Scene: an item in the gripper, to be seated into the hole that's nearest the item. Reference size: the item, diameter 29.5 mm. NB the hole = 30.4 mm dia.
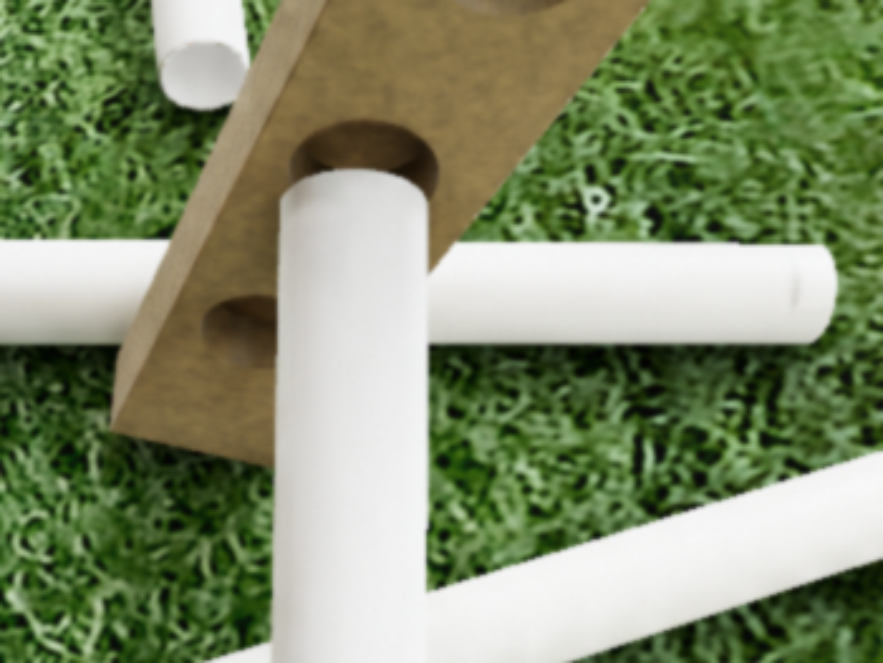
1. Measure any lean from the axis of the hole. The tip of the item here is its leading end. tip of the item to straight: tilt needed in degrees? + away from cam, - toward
+13.5°
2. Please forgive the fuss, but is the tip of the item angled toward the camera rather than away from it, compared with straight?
Yes
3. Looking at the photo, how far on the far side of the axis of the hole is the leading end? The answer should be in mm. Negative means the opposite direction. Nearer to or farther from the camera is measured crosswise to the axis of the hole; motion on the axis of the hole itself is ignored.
3.4
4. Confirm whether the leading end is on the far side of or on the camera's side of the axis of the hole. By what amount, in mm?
3.4 mm to the far side
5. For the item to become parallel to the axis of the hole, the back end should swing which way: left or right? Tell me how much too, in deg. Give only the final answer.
0.6° left
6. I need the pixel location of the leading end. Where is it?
(353, 205)
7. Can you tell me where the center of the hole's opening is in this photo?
(363, 177)
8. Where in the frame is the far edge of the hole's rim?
(362, 228)
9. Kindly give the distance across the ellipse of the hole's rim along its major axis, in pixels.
152
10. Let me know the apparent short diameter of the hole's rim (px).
108
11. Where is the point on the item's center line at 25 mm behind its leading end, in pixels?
(352, 324)
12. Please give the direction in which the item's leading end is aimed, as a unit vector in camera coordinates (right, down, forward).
[0.02, -0.99, 0.14]
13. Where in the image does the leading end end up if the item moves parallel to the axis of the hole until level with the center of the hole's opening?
(353, 188)
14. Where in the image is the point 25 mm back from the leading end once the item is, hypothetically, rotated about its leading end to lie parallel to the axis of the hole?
(351, 309)
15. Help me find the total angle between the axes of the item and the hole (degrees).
13.5
